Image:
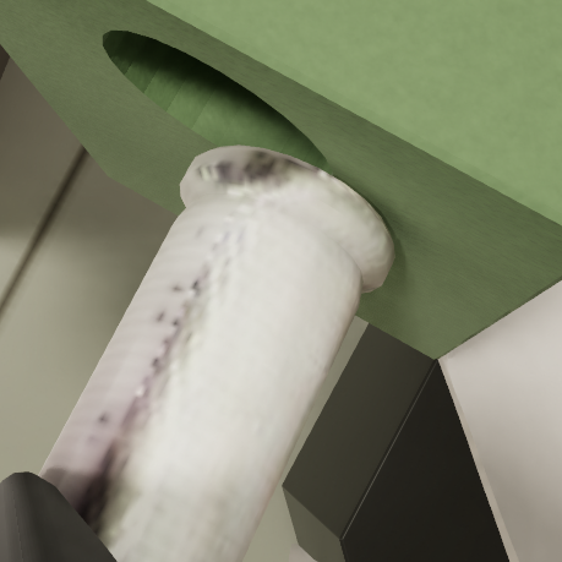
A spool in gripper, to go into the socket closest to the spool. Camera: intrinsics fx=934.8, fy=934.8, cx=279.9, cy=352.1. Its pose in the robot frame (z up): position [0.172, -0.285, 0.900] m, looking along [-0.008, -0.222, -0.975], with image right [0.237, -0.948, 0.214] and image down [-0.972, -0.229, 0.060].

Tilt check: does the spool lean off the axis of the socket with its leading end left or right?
Left
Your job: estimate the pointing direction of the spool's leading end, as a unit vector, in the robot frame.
[0.94, -0.24, -0.24]
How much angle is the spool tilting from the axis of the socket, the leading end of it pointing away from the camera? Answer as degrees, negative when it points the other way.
13
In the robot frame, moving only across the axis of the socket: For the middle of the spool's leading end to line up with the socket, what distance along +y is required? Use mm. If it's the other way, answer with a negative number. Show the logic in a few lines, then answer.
Move right ≈ -10.5 mm, along [-0.28, -0.95, 0.09]
Move farther from the camera ≈ -6.3 mm, along [-0.03, -0.09, -1.00]
y: -10.5 × -0.95 + -6.3 × -0.09 = 10.5 mm
Answer: 10.5
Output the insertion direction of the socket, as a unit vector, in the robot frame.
[0.96, -0.29, 0.00]
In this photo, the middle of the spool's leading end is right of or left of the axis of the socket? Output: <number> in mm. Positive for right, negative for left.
10.5
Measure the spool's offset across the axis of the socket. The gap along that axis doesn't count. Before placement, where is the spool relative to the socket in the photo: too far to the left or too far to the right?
It's too far to the right.
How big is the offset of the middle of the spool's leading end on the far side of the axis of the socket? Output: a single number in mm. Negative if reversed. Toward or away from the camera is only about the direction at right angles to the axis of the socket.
6.3
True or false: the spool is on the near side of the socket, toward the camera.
False
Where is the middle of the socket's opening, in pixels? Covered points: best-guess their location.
(218, 113)
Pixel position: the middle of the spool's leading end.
(294, 209)
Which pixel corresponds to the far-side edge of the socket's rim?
(210, 141)
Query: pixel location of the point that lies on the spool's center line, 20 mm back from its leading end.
(206, 393)
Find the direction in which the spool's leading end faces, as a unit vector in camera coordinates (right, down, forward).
[0.40, -0.87, 0.28]
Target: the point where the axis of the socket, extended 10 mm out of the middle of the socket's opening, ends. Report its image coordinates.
(161, 210)
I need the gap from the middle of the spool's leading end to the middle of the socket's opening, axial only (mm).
2.5
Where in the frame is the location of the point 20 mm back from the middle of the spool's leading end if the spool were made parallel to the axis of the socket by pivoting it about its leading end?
(190, 389)
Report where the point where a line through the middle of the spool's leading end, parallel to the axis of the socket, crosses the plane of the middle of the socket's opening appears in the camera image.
(307, 187)
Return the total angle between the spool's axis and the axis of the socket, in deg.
14
